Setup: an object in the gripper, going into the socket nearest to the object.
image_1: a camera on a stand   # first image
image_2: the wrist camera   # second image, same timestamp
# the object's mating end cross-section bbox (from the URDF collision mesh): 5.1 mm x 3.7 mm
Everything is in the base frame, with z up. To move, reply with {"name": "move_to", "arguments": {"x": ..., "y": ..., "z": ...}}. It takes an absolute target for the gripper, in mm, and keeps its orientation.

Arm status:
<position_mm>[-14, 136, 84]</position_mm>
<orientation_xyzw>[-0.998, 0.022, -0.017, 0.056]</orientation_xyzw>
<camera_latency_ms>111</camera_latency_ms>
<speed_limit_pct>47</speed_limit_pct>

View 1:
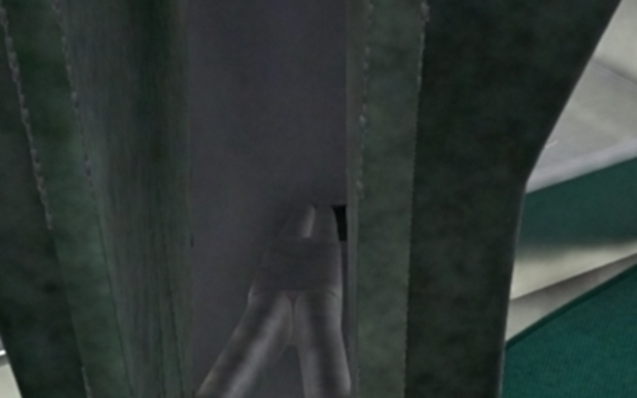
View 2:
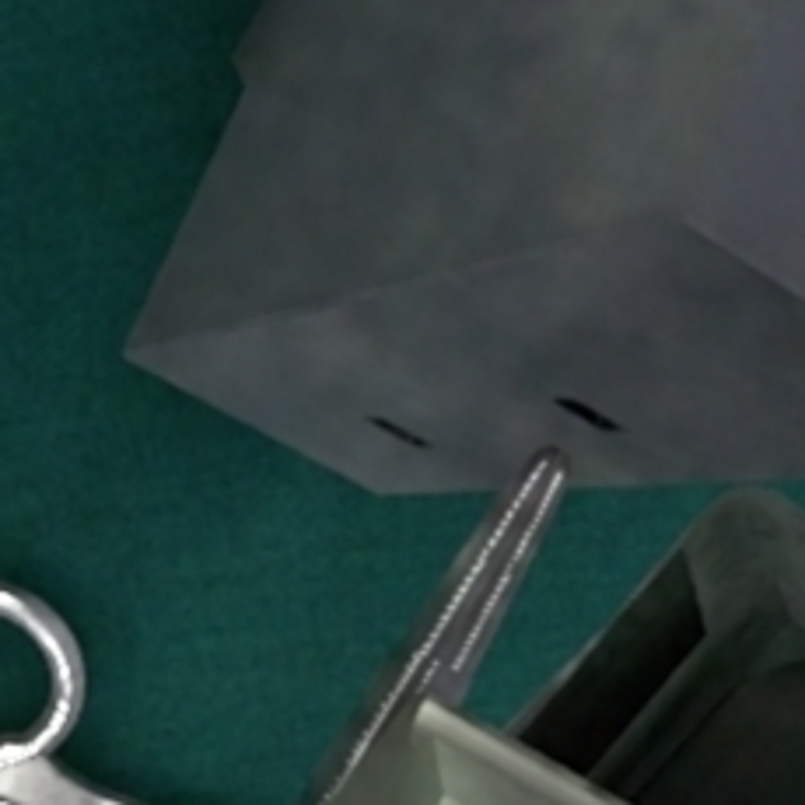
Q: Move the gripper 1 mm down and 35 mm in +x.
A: {"name": "move_to", "arguments": {"x": 21, "y": 136, "z": 83}}
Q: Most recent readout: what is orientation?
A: [-0.998, 0.022, -0.017, 0.056]
